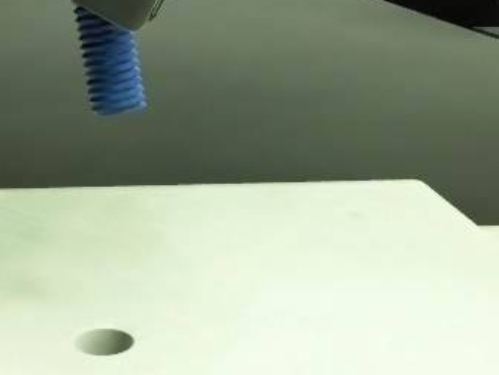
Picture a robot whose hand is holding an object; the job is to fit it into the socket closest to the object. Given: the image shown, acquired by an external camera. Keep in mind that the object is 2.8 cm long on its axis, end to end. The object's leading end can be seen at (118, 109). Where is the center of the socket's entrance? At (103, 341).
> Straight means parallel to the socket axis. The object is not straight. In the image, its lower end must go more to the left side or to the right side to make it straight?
left
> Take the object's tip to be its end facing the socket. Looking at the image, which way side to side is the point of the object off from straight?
Right
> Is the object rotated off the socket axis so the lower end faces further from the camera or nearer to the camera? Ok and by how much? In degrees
4 degrees nearer
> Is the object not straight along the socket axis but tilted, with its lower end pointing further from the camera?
No
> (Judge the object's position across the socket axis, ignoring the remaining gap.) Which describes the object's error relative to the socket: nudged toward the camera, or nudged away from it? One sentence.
It's nudged away from the camera.
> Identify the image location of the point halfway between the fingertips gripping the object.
(103, 7)
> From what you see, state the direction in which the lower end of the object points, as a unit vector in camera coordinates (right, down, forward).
[0.13, 0.95, 0.29]
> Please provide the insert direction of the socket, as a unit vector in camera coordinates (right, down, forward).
[-0.05, 0.94, 0.33]
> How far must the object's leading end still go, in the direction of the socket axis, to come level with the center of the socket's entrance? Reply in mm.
35.7 mm
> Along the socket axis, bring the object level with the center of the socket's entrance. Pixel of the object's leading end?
(117, 331)
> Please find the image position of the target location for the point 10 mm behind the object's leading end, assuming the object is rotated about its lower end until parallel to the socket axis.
(119, 40)
